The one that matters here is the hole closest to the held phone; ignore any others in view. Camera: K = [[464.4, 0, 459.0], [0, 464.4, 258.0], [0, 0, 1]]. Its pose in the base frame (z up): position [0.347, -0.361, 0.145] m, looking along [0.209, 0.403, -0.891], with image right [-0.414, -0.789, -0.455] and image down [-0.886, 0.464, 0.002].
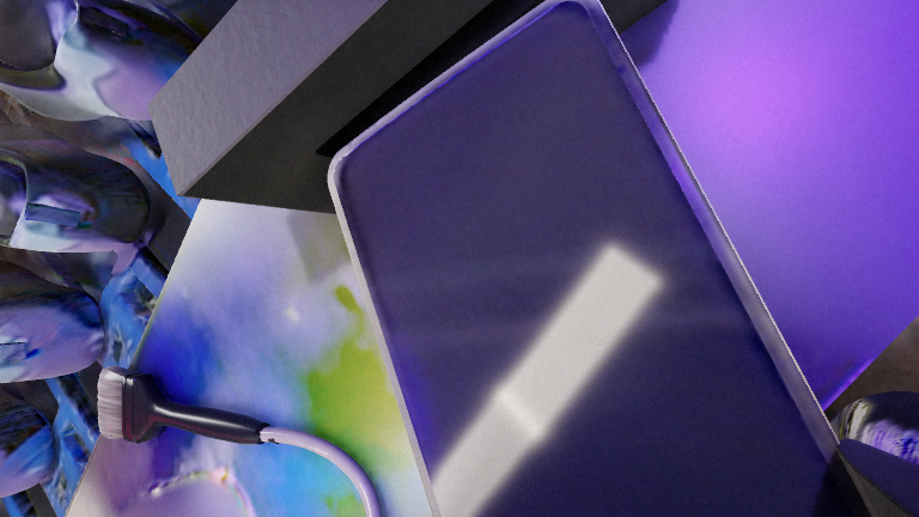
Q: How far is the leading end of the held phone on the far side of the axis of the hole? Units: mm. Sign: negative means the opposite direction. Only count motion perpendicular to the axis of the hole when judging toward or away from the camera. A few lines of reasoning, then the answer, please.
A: Leading end at (441, 85), hole at (435, 66)
Gap along the axis ≈ 4.4 mm
Pushed straight in, it lands at (434, 71)
Its miss has a component of 3.5 px away from the camera
Scale that way ≈ 2.36 px/mm
Offset = 3.5 / 2.36 = 1.5 mm
So: +1.5
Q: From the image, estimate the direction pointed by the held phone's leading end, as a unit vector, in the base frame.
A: [1.00, -0.05, -0.06]
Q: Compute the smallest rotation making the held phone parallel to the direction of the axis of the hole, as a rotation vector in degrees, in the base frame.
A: [0, -3, 3]
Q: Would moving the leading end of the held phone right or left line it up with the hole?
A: Right
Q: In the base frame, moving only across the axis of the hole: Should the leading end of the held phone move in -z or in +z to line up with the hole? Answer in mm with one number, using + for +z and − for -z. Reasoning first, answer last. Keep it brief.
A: Move right ≈ 0.9 mm, along [0.00, -0.96, -0.28]
Move away from the camera ≈ -1.5 mm, along [0.00, 0.28, -0.96]
z: 0.9 × -0.28 + -1.5 × -0.96 = 1.2 mm
So: +1.2
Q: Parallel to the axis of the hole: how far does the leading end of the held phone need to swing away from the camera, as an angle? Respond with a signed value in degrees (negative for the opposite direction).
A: -2
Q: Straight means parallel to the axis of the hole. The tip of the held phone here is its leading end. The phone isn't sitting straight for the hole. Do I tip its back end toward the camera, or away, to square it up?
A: Away
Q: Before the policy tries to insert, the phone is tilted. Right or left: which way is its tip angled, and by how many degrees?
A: Right, 4 degrees
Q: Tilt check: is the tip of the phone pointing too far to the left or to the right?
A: right
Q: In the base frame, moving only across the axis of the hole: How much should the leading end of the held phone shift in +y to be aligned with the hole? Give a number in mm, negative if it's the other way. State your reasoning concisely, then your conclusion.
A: Move right ≈ 0.9 mm, along [0.00, -0.96, -0.28]
Move away from the camera ≈ -1.5 mm, along [0.00, 0.28, -0.96]
y: 0.9 × -0.96 + -1.5 × 0.28 = -1.3 mm
So: -1.3
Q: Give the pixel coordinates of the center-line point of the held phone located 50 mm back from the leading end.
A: (516, 270)
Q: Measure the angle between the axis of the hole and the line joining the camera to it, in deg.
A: 57°
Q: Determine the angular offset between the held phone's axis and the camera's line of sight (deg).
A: 56°
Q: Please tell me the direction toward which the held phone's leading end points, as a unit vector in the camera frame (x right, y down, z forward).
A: [-0.34, -0.91, 0.24]
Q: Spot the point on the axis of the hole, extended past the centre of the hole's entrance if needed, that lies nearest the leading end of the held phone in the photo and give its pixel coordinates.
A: (443, 81)
